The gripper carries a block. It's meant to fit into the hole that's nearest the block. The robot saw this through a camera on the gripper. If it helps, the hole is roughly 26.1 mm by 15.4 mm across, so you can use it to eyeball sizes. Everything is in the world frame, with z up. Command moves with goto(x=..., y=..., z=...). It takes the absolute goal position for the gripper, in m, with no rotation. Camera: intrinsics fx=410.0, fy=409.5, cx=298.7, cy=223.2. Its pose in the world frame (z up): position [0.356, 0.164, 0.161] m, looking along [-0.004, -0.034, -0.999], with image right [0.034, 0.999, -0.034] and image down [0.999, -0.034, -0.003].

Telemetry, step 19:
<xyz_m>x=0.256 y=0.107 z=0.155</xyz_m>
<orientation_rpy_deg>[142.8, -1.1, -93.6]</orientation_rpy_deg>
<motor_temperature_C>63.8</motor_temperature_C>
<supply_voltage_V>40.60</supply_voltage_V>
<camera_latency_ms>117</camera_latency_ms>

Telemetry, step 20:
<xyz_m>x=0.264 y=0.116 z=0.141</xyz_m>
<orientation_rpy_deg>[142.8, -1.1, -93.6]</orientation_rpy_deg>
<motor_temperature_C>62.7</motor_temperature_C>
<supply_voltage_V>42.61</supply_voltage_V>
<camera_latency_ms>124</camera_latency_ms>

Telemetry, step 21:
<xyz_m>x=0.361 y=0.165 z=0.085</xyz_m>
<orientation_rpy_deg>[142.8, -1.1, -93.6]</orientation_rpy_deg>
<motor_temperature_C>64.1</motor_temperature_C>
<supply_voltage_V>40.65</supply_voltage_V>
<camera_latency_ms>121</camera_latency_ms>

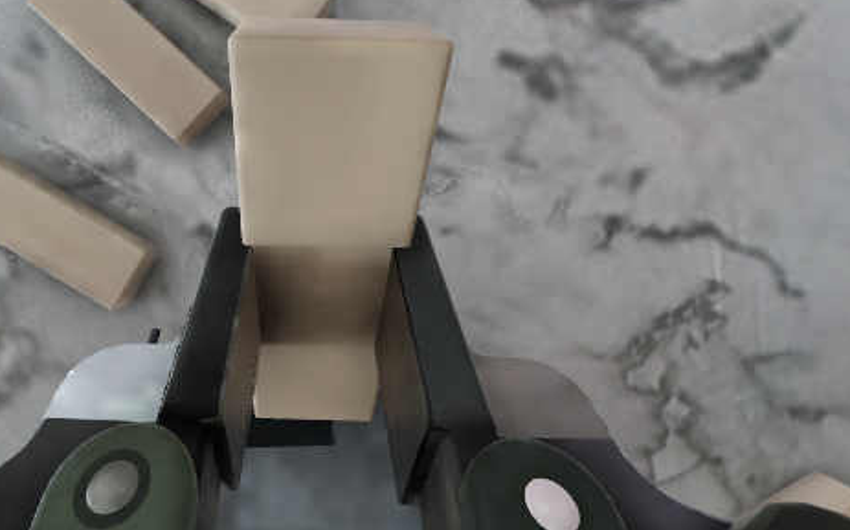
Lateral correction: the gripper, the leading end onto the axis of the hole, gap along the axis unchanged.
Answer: goto(x=0.358, y=0.157, z=0.080)
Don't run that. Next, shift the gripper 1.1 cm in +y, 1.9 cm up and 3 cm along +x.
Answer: goto(x=0.391, y=0.176, z=0.104)
